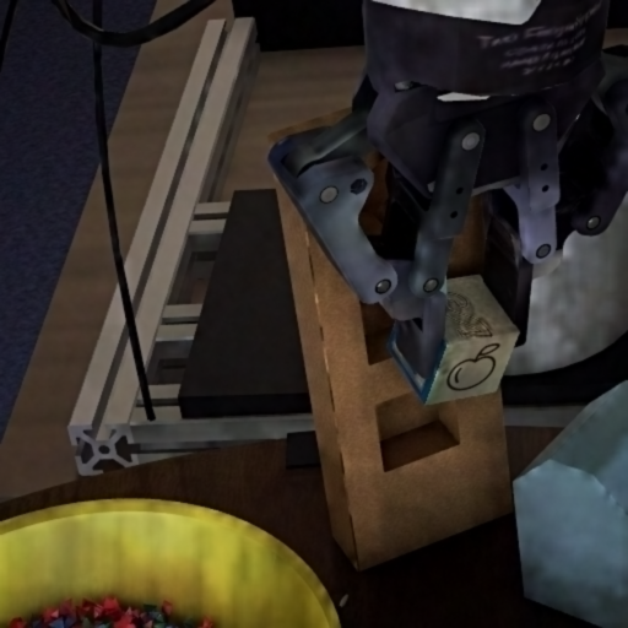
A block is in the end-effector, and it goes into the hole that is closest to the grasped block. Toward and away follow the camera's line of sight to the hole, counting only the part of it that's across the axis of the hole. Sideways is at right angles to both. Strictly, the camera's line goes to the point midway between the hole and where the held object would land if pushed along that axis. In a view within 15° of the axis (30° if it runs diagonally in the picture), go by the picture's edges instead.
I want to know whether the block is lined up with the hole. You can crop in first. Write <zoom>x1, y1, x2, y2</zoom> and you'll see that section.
<zoom>280, 170, 520, 410</zoom>
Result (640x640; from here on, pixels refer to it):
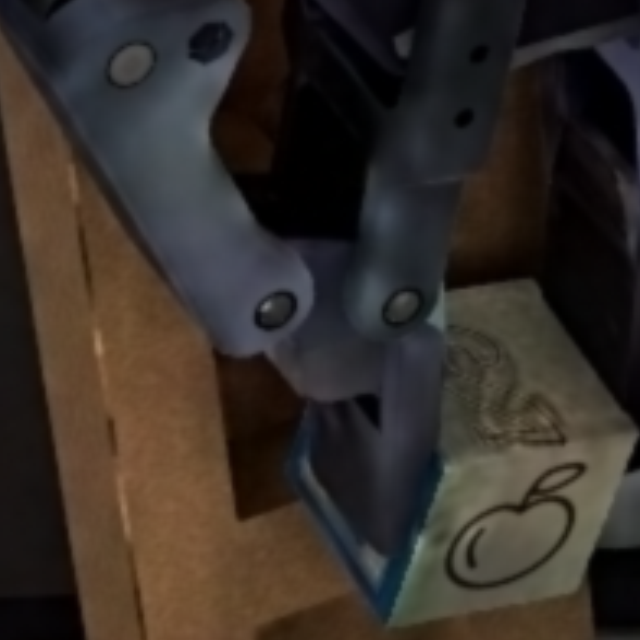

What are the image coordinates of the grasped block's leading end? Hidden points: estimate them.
(406, 373)

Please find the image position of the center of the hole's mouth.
(331, 388)

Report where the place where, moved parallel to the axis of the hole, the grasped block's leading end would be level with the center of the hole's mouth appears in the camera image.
(387, 352)

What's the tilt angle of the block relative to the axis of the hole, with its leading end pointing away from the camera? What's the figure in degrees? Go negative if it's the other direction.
-14

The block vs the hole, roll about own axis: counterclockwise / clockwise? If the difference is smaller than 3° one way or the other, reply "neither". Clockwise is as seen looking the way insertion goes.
Clockwise

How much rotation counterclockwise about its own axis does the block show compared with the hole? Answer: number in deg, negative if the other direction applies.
-15

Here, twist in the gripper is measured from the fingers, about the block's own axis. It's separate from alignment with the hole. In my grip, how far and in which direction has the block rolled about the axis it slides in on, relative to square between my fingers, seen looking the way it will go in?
10° clockwise

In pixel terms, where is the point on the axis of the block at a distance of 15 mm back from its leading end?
(460, 452)
